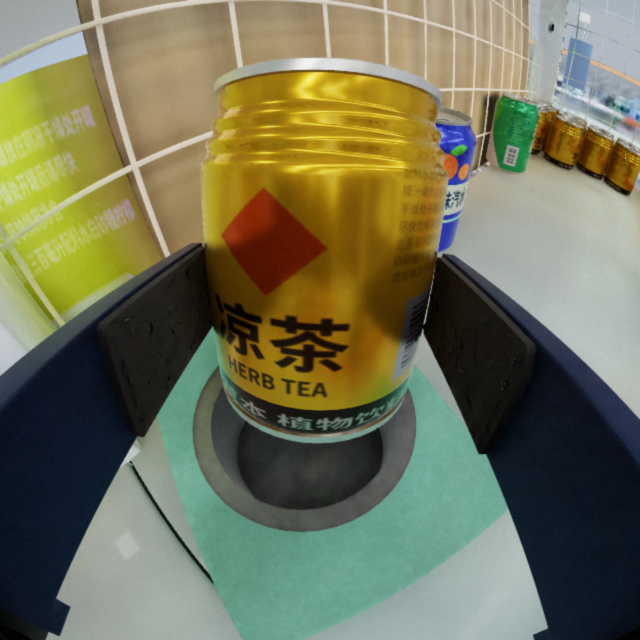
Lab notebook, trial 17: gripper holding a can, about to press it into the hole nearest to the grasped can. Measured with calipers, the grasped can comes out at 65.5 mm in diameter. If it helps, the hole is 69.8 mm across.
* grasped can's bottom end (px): [315, 372]
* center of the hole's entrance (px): [301, 415]
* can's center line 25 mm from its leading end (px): [318, 309]
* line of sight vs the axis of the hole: 24°
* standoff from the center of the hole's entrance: 12 mm
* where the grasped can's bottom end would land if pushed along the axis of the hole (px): [316, 388]
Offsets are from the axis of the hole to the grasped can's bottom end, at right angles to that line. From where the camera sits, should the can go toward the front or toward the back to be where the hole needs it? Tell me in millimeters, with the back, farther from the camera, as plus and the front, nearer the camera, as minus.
-10 mm
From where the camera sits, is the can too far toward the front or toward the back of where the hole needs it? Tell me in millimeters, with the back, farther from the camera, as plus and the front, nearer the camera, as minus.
+10 mm
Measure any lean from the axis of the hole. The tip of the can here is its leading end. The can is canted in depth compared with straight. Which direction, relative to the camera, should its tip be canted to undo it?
Away from the camera
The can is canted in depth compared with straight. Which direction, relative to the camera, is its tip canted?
Toward the camera
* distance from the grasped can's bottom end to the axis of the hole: 13 mm
